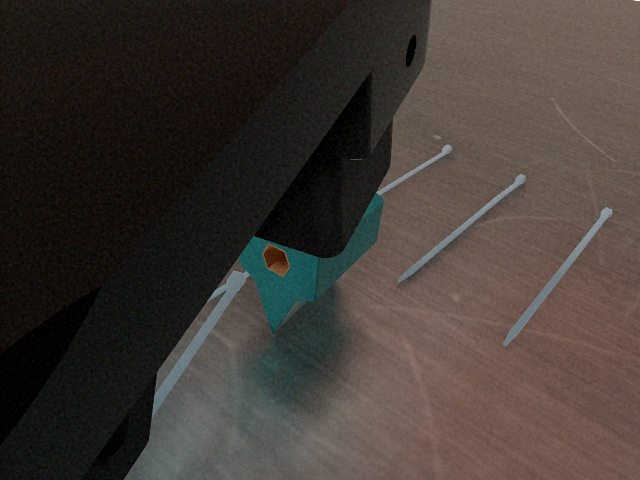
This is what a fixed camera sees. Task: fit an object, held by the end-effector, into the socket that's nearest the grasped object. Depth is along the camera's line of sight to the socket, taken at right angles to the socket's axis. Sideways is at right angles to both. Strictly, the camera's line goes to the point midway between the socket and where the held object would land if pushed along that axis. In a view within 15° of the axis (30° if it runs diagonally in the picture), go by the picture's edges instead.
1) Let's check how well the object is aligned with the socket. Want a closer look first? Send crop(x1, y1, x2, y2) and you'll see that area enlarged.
crop(150, 200, 360, 410)
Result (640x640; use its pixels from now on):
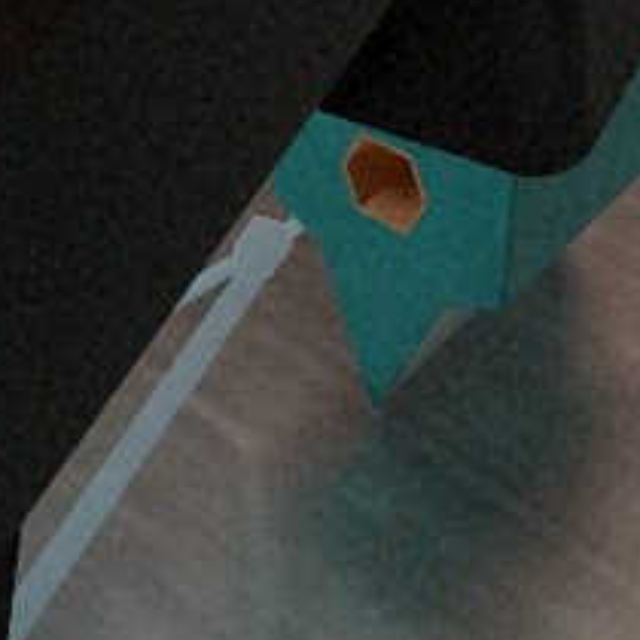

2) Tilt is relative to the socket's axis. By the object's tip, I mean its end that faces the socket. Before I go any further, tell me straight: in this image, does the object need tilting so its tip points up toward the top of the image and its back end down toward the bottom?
No
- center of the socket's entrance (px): (384, 183)
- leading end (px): (278, 222)
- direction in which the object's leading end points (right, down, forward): [0.42, -0.70, 0.57]
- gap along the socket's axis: 13.2 mm
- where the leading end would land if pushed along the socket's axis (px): (369, 152)
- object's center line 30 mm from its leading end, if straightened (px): (18, 423)
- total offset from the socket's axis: 3.4 mm
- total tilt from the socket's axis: 18°
